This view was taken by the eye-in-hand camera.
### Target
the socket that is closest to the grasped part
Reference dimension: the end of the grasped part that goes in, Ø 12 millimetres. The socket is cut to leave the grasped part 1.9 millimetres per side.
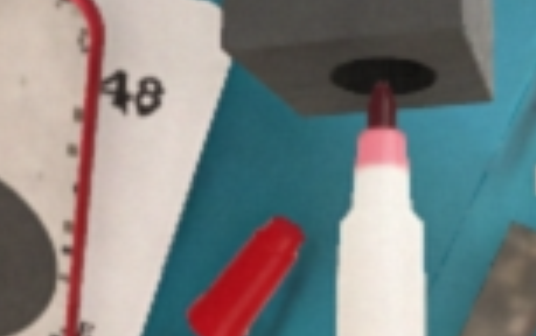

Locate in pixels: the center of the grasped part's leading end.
(382, 82)

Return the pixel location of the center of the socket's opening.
(383, 77)

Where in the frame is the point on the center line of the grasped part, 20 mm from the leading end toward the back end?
(381, 213)

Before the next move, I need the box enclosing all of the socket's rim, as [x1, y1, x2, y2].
[328, 57, 437, 95]

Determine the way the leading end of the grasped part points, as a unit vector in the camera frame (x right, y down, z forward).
[0.00, -0.98, 0.22]

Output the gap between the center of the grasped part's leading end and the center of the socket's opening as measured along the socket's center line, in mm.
0.8

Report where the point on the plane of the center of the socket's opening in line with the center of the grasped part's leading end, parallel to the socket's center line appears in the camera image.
(382, 76)

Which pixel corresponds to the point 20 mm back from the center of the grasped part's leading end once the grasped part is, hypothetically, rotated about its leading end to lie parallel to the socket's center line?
(381, 215)

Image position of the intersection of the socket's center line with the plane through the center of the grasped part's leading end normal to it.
(383, 83)

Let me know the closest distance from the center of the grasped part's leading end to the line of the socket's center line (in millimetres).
0.4
